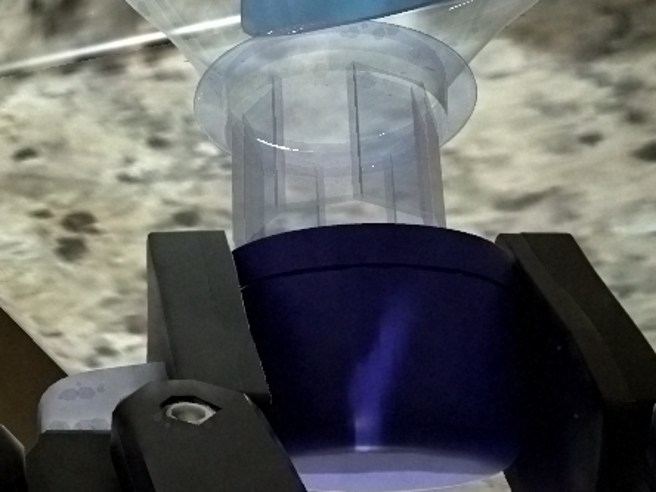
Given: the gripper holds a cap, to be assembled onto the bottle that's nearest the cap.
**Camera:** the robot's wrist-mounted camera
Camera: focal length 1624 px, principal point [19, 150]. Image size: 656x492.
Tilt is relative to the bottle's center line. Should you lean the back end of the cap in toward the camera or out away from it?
toward
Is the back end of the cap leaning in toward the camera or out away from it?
away
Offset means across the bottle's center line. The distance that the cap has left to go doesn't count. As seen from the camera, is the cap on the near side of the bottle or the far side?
near
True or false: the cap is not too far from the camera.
True
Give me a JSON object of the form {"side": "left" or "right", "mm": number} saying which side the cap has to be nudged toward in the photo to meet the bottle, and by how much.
{"side": "left", "mm": 2.0}
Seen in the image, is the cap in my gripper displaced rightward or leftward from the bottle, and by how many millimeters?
Rightward, 2.0 mm
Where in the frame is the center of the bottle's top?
[340, 246]
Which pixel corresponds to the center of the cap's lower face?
[360, 268]
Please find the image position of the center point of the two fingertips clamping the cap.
[348, 330]
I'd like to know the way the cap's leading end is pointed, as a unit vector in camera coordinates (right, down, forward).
[0.03, -0.93, 0.36]
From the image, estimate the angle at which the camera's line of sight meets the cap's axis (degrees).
73
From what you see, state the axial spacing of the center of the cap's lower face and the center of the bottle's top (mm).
10.2
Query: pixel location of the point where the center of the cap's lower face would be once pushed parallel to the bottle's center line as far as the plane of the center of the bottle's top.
[355, 181]
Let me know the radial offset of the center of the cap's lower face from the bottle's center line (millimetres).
14.4
